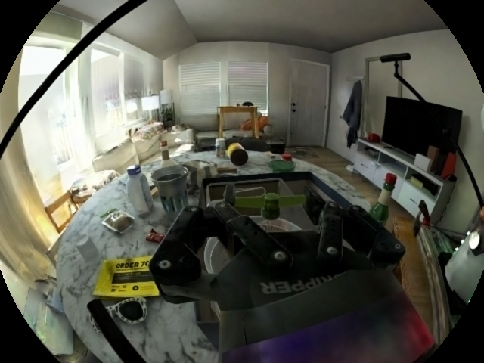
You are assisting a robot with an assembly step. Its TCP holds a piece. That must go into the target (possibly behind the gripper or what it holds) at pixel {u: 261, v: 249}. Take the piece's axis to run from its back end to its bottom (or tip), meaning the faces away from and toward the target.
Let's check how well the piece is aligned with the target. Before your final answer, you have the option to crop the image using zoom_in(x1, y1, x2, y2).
zoom_in(180, 140, 370, 330)
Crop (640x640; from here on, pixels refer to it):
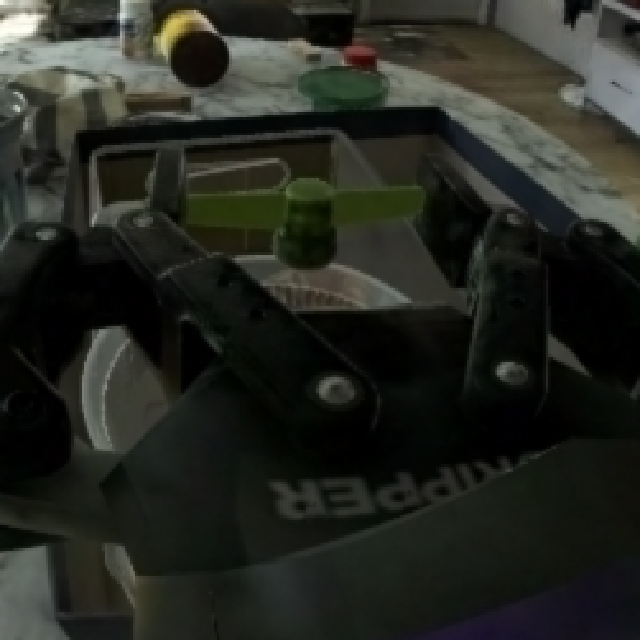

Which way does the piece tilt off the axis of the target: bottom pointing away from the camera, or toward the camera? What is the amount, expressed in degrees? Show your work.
If it were straight, the piece would be seen about 54° from end-on
It's seen about 53° from end-on
Its back end leans 54 - 53 = 1° toward the camera, so its bottom points away from the camera
=> Away, 1 degree

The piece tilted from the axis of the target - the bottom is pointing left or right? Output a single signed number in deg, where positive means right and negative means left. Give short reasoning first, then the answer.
Bottom at (304, 255)
20 mm back along its center line: (309, 194)
If it were straight, that would be at (309, 194)
The difference has a component of 0.1 px left
At about 3.8 px/mm, that's 0.1 / 3.8 = 0.0 mm
Its back end leans asin(0.0 / 20) = 0° that way
=> 0

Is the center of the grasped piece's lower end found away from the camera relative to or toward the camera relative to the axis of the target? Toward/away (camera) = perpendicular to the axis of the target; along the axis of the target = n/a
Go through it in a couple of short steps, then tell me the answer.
Bottom at (304, 255), target at (276, 368)
Gap along the axis ≈ 34.6 mm
Pushed straight in, it lands at (294, 343)
Its miss has a component of 26.7 px away from the camera
Scale that way ≈ 2.31 px/mm
Offset = 26.7 / 2.31 = 11.6 mm
=> Away

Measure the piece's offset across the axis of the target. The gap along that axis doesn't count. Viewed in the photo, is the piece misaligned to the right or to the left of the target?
Right

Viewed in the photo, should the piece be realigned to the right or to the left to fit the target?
Left

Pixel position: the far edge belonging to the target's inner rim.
(288, 259)

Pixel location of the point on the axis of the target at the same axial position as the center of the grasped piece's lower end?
(284, 280)
